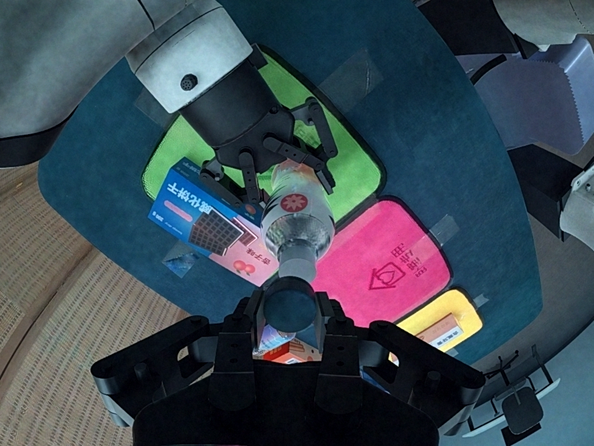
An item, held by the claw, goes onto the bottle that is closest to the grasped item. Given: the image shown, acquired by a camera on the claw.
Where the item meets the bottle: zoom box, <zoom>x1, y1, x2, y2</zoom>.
<zoom>240, 230, 350, 340</zoom>
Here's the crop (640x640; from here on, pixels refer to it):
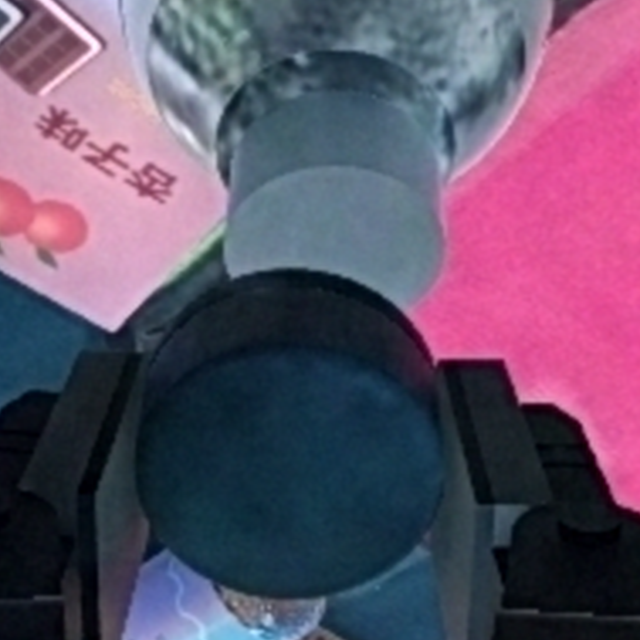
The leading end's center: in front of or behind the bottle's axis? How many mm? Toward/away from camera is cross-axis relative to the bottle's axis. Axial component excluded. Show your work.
Leading end at [292, 397], bottle at [335, 253]
Gap along the axis ≈ 24.4 mm
Pushed straight on, it lands at [297, 249]
Its miss has a component of 3.4 px toward the viewer
Scale that way ≈ 6.21 px/mm
Offset = 3.4 / 6.21 = 0.5 mm
So: 0.5 mm in front
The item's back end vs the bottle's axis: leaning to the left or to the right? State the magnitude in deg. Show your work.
Leading end at [292, 397]
10 mm back along its center line: [290, 445]
If it were straight, that would be at [289, 466]
The difference has a component of 0.4 px to the right
At about 9.79 px/mm, that's 0.4 / 9.79 = 0.0 mm
Its back end leans asin(0.0 / 10) = 0° that way
So: 0°
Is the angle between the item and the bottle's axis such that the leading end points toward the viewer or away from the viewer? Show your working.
If it were straight, the item would be seen about 47° from end-on
It's seen about 30° from end-on
Its back end leans 47 - 30 = 17° toward the viewer, so its leading end points away from the viewer
So: away
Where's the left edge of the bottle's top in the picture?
[222, 250]
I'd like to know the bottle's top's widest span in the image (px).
222
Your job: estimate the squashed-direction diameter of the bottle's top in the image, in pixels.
166
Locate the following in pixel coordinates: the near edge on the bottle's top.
[337, 165]
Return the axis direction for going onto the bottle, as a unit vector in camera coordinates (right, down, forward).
[0.01, -0.50, 0.86]
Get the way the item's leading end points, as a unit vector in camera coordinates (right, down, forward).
[-0.01, -0.24, 0.97]
